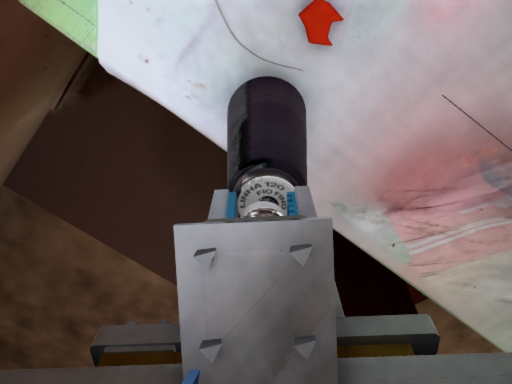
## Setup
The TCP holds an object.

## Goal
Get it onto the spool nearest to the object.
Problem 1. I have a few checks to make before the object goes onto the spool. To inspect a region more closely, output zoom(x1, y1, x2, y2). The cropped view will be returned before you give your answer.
zoom(200, 160, 340, 300)
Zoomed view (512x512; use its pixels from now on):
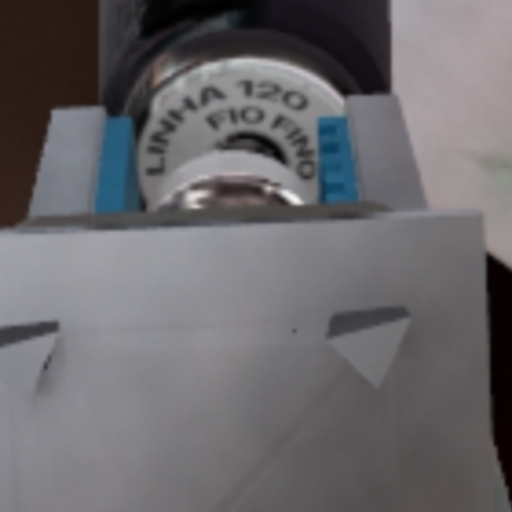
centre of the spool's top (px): (245, 167)
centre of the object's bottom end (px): (233, 233)
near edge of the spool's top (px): (244, 55)
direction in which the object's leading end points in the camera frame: [0.02, -0.32, 0.95]
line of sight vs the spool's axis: 34 degrees
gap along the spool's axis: 13.0 mm
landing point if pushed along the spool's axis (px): (233, 170)
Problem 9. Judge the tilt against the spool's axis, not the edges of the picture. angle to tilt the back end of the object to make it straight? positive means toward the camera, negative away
-13°
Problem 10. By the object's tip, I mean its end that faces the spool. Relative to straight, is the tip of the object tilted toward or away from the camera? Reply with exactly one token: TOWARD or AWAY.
AWAY
